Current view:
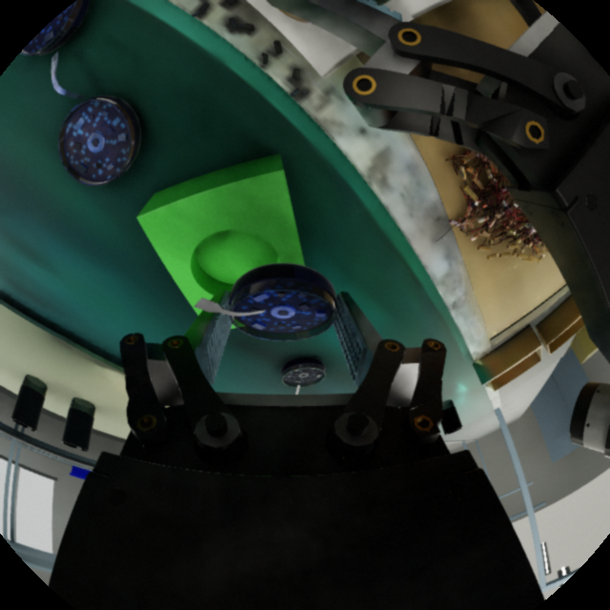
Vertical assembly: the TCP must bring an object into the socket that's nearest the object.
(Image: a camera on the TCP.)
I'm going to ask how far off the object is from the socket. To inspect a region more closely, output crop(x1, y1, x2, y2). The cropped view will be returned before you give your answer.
crop(130, 120, 420, 410)
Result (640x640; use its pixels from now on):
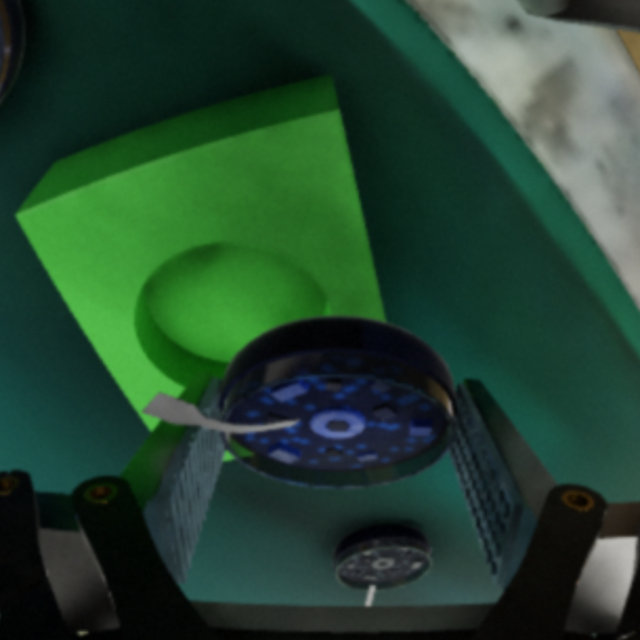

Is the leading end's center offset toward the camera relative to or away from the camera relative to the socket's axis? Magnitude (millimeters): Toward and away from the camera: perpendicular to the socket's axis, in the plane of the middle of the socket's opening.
Toward, 7.5 mm

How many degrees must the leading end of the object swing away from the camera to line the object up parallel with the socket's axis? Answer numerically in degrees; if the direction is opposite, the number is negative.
+11.5

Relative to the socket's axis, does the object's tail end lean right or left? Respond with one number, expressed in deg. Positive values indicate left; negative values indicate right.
+4.2

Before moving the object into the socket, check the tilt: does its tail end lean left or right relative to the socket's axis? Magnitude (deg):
Left, 4.2°
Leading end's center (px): (338, 379)
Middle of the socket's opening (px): (232, 328)
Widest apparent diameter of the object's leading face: 206 px
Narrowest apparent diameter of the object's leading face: 119 px
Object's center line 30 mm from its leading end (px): (337, 474)
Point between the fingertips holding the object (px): (337, 408)
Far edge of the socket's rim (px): (237, 398)
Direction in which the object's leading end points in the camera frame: [-0.03, -0.85, 0.52]
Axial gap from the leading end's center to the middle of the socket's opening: 32.3 mm
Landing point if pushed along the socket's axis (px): (331, 310)
